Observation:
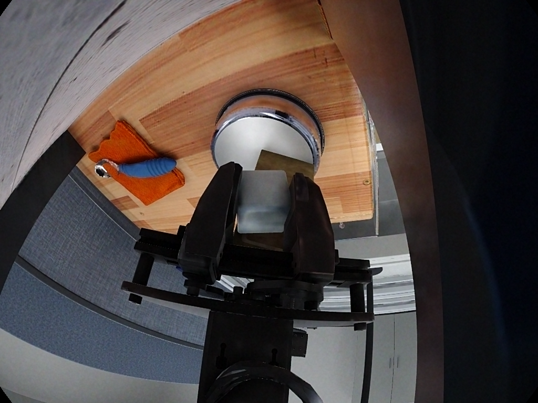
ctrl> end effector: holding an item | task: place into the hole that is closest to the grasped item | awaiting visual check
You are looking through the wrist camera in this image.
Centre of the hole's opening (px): [274, 225]
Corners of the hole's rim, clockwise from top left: [255, 200], [300, 213], [295, 252], [244, 238]
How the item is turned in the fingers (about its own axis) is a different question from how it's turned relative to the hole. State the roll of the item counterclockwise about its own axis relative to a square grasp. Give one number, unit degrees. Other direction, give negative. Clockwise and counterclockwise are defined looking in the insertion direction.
11
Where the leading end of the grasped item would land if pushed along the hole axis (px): [258, 217]
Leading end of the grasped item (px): [258, 215]
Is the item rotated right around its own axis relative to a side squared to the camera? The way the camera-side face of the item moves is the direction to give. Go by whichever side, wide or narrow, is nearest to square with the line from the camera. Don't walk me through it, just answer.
Yes
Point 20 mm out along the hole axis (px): [284, 204]
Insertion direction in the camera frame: [-0.22, 0.60, 0.77]
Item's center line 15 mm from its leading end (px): [261, 199]
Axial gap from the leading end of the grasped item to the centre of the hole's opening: 2 mm
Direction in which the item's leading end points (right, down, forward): [-0.13, 0.60, 0.79]
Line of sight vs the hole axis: 34°
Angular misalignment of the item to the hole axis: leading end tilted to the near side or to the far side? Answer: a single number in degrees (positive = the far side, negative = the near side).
2
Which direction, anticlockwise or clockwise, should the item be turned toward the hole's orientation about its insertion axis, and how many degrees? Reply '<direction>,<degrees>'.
clockwise,17
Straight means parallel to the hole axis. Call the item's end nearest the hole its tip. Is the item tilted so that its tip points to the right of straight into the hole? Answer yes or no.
yes
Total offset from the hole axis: 10 mm
